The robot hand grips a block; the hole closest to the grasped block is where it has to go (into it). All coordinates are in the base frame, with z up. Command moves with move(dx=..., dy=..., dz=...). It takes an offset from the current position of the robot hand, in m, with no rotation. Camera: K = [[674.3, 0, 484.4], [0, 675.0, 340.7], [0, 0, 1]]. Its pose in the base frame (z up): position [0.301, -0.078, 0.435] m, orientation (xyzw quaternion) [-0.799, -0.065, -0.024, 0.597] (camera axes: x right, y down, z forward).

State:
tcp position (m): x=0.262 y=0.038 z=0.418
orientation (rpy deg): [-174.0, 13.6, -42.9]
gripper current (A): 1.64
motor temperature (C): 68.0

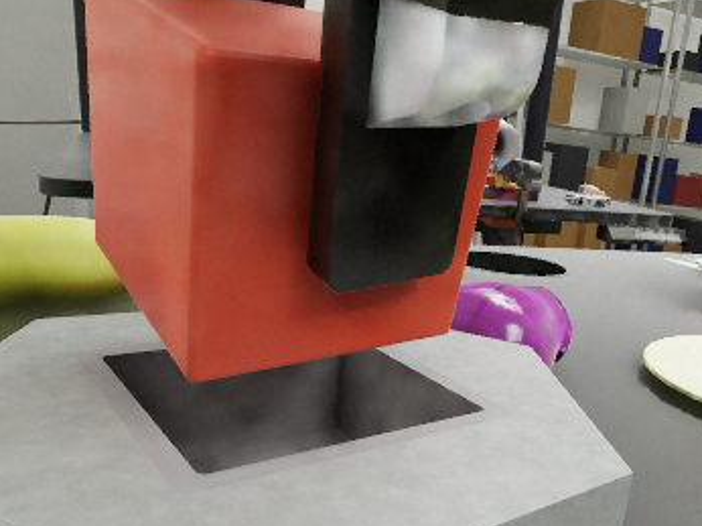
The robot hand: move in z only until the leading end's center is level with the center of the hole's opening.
move(dx=0.000, dy=0.000, dz=-0.014)
